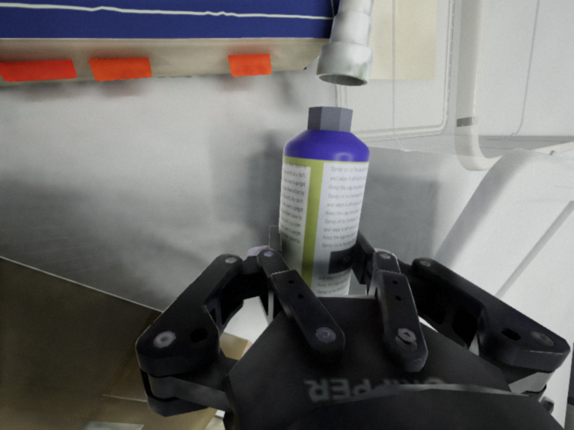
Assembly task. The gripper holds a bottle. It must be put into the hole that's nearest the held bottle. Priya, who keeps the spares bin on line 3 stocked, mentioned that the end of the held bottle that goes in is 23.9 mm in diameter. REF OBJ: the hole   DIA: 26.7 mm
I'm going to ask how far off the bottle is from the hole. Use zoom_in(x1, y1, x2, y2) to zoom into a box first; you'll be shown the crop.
zoom_in(190, 0, 450, 260)
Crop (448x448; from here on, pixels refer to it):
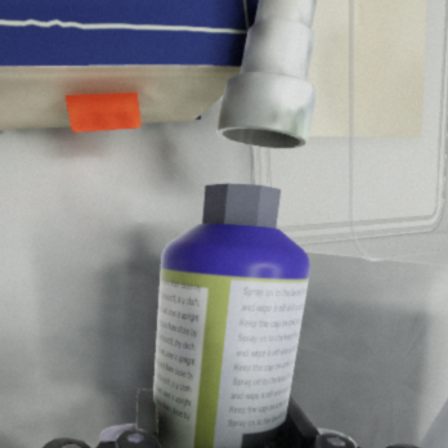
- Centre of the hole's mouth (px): (261, 138)
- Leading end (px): (241, 189)
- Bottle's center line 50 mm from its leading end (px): (226, 337)
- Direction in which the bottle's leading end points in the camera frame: [0.06, -0.95, -0.30]
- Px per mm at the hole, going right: 2.9
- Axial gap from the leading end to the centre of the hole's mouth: 17.8 mm
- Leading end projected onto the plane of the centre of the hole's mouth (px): (253, 128)
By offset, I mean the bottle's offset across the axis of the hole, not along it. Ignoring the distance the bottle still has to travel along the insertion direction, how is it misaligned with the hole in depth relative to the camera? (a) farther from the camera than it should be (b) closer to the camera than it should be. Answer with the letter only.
b
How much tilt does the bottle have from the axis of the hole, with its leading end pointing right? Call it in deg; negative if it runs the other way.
-5
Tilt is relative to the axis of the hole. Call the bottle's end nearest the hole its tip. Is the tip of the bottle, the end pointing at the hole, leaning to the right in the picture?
No
